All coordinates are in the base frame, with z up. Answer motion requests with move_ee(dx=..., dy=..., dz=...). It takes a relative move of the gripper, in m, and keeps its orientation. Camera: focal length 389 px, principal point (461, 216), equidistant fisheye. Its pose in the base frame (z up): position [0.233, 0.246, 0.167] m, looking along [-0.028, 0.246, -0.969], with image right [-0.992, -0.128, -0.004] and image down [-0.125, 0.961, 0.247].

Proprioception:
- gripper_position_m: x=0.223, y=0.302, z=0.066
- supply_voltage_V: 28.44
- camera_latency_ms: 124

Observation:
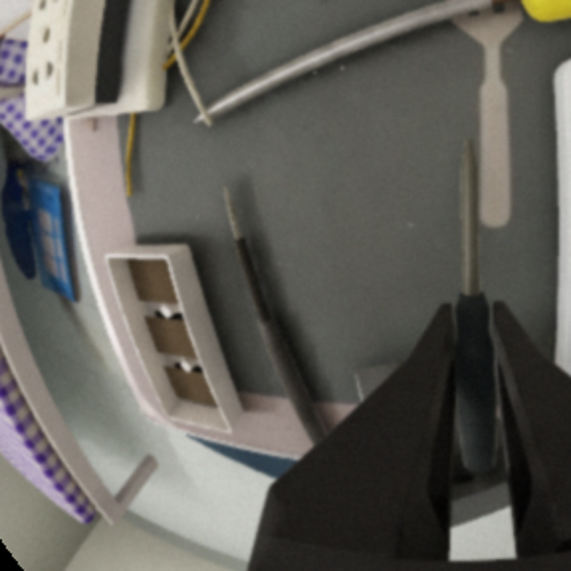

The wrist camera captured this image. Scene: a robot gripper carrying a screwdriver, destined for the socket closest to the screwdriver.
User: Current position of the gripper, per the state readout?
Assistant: x=0.223, y=0.302, z=0.066
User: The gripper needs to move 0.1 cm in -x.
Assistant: move_ee(dx=-0.001, dy=0.000, dz=0.000)
